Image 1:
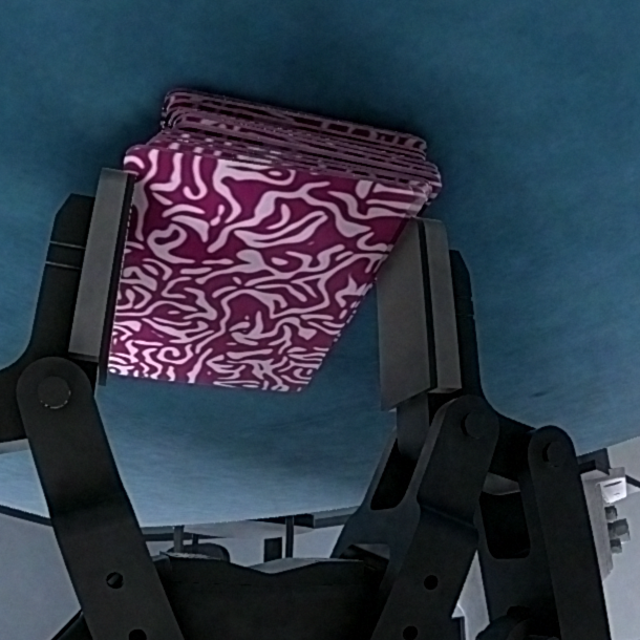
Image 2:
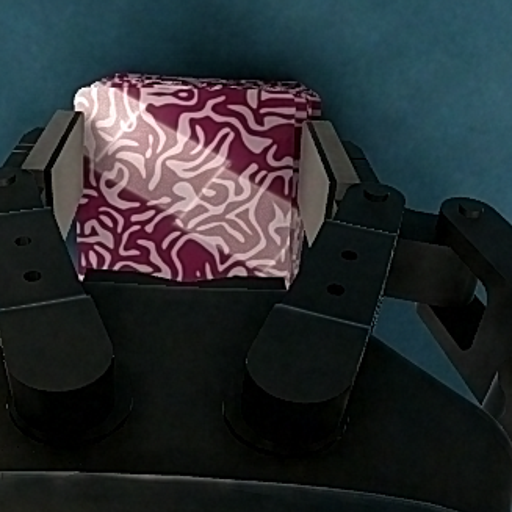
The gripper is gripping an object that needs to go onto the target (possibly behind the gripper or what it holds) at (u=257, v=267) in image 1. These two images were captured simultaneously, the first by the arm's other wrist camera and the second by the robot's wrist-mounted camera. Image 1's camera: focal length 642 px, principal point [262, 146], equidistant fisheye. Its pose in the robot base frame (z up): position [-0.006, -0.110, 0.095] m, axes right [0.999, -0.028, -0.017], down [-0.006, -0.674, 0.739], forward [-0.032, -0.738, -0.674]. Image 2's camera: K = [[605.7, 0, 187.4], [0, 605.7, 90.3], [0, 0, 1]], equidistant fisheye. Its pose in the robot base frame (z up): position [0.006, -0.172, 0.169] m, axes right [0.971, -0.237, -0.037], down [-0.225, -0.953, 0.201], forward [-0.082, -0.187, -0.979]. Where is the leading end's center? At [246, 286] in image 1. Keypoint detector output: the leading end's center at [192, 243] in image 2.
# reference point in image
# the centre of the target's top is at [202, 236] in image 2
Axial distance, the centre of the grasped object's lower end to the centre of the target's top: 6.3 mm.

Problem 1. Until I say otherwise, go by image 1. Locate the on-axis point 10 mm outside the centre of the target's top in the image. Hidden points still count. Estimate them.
[256, 303]

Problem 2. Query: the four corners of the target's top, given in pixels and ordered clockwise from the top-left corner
[172, 122], [449, 180], [308, 351], [121, 323]

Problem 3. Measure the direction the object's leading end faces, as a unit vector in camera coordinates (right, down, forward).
[-0.02, -0.66, 0.75]

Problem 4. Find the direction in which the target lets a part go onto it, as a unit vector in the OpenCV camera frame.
[0.02, -0.74, 0.67]

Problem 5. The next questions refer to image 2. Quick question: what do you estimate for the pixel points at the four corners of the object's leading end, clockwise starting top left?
[92, 76], [312, 90], [280, 382], [86, 370]

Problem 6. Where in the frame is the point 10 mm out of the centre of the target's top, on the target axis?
[202, 252]

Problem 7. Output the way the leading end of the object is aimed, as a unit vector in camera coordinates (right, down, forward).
[0.02, -0.09, 1.00]

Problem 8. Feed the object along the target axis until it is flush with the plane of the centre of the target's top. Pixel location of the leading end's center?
[193, 234]

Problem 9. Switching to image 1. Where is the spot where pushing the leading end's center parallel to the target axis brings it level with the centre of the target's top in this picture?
[246, 264]

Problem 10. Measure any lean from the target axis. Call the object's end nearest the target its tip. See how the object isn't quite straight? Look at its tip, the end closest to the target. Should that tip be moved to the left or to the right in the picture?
Right

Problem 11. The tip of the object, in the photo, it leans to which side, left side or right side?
left

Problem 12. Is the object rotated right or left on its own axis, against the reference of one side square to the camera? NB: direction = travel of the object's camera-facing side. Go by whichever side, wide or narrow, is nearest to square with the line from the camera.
right

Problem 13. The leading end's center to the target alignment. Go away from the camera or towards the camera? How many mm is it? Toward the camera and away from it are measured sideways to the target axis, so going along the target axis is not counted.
away, 1.2 mm

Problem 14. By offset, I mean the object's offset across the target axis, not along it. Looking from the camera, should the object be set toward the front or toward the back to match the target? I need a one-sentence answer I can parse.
It should be set toward the back.

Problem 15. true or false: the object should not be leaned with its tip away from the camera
true

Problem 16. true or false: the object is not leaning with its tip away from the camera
false

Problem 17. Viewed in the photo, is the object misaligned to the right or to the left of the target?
Left

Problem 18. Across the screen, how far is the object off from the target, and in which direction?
2.6 mm to the left

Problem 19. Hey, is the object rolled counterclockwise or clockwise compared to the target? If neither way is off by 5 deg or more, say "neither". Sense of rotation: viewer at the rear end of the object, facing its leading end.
neither

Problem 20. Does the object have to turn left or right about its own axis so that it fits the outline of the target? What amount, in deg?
right, 1 deg

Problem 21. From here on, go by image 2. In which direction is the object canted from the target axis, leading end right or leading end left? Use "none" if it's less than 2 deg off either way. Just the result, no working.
none

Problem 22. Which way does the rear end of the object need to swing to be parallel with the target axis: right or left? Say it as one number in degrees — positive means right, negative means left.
-1
